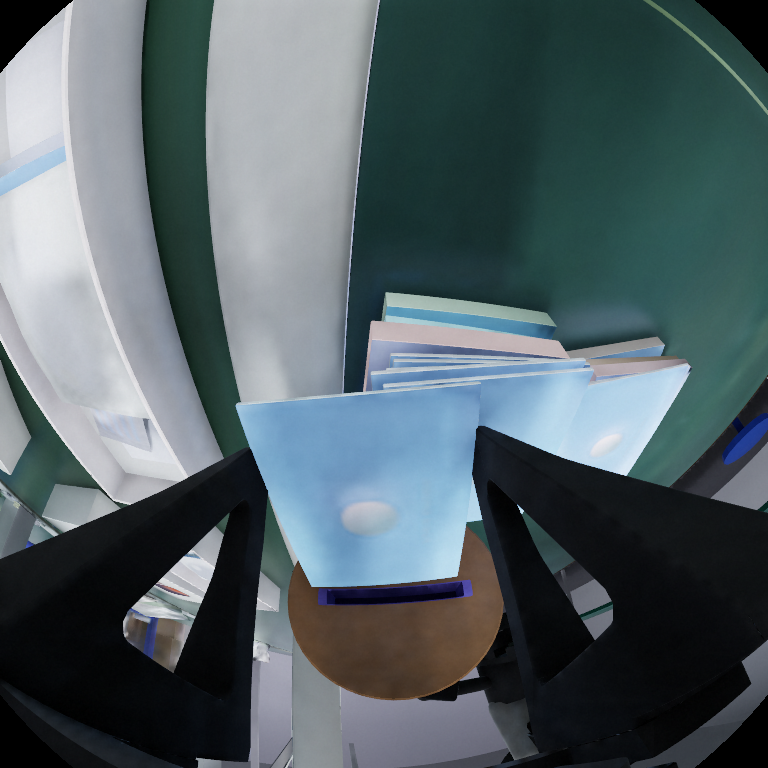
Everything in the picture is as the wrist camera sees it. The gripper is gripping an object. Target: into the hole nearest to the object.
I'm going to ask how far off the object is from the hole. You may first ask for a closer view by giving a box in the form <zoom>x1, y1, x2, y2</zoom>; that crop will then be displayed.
<zoom>240, 350, 540, 650</zoom>
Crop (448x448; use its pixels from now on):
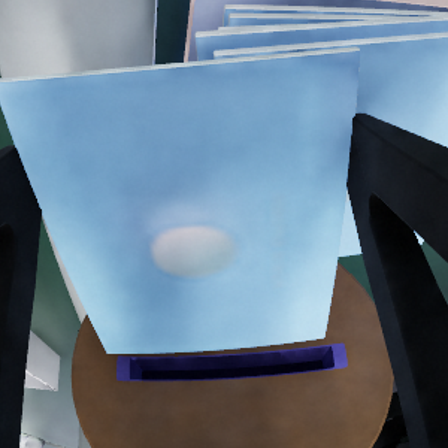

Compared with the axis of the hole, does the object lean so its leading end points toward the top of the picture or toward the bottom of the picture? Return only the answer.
Down

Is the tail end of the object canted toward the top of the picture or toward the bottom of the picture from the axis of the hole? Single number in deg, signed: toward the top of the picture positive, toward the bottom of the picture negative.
14

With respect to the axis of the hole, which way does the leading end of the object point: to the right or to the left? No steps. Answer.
Right

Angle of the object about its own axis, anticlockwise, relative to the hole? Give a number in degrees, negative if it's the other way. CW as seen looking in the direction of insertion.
1

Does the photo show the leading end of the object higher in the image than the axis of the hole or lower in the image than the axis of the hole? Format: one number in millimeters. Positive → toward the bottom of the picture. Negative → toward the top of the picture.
0

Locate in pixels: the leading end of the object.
(215, 348)

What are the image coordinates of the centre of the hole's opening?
(231, 366)

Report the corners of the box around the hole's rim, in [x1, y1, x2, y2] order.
[129, 345, 335, 379]

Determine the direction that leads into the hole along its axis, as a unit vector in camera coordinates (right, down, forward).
[0.05, 0.73, 0.68]

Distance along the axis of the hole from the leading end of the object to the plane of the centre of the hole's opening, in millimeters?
Unclear when looking along the axis: roughly 23 to 41 mm. A look from the side would help.

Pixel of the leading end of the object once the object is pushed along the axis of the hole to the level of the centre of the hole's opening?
(219, 367)
